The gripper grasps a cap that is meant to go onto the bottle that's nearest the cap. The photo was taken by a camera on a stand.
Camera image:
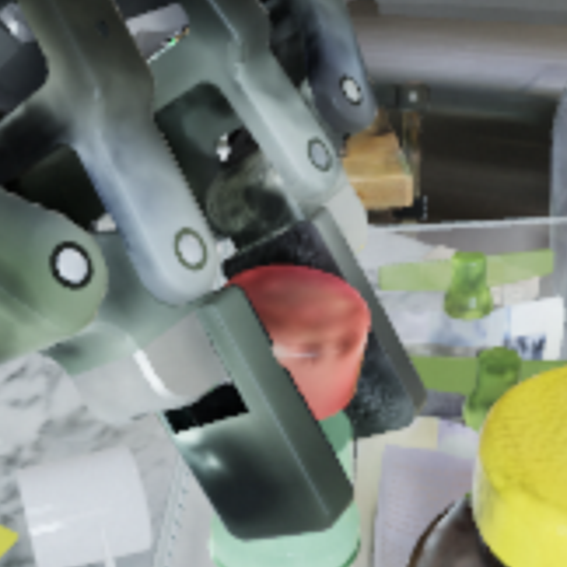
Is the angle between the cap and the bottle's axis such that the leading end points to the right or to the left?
Left
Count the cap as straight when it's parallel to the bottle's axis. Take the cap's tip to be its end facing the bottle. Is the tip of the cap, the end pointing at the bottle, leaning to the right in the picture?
No
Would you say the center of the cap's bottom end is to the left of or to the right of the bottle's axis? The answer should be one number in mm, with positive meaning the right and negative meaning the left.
0.0
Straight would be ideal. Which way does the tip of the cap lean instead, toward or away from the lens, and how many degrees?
Away from the lens, 5°
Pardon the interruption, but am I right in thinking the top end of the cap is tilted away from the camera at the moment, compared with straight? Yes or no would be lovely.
No
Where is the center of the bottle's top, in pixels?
(284, 430)
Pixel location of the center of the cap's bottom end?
(282, 374)
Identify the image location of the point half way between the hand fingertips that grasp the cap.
(333, 474)
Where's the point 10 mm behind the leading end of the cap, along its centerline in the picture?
(289, 320)
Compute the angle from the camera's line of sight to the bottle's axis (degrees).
54
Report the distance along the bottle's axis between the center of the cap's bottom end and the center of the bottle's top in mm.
10.4 mm
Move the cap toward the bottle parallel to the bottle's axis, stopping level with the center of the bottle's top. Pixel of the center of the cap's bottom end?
(283, 429)
